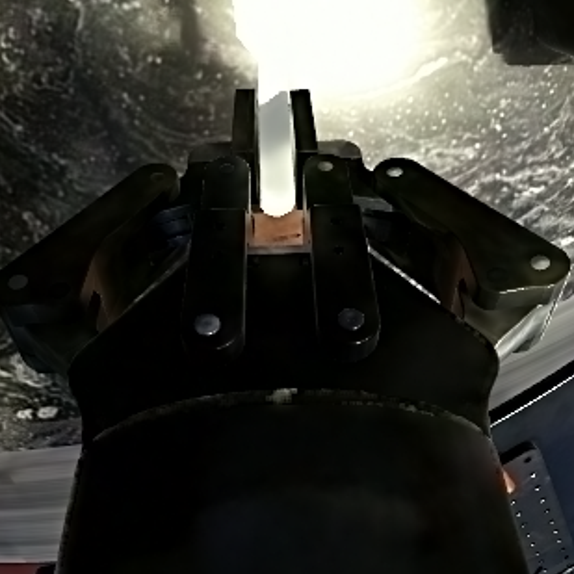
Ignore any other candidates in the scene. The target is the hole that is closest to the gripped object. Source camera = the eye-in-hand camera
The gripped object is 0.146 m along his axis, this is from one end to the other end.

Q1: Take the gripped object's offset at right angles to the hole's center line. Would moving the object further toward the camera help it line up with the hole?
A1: Yes

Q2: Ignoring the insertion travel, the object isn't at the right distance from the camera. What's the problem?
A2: It's too far from the camera.
